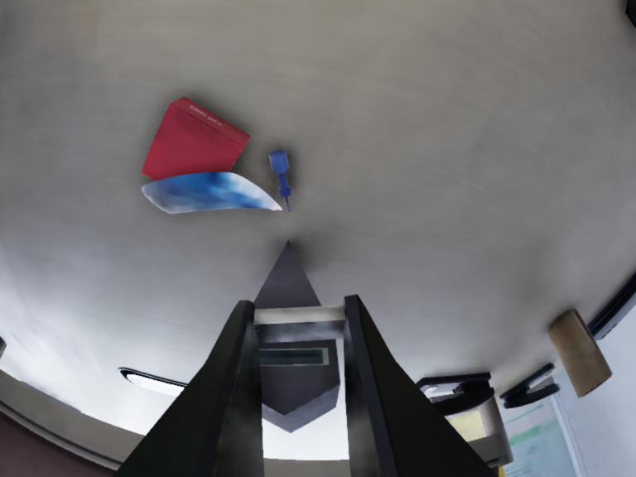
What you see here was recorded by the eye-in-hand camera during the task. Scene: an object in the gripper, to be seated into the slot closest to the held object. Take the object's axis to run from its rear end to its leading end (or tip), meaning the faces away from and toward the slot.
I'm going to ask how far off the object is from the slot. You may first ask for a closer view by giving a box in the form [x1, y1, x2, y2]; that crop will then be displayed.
[220, 220, 410, 410]
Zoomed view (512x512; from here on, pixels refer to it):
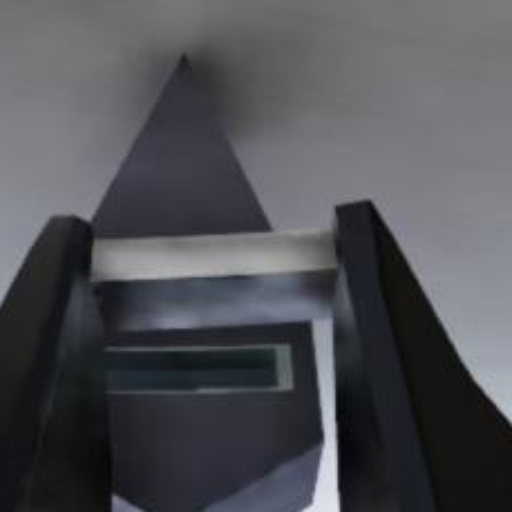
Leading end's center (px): [223, 306]
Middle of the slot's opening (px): [173, 370]
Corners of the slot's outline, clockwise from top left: [74, 349], [275, 347], [278, 387], [70, 389]
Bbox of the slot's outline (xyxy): [70, 347, 278, 389]
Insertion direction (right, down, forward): [-0.01, 0.79, 0.61]
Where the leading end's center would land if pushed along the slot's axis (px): [227, 382]

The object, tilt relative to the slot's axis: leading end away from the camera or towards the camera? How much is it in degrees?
0 deg

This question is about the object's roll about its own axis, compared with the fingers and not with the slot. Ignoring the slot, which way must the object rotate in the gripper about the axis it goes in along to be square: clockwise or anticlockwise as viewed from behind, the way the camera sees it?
clockwise

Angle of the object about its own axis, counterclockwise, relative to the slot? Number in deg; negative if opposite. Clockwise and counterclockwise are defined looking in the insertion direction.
2

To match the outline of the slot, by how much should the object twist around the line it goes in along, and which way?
Clockwise, 2°.

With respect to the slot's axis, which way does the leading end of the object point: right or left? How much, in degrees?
0 deg

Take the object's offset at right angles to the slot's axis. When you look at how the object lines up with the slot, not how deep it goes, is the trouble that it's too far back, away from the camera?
No
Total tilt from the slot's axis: 0 deg
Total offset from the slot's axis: 8.4 mm
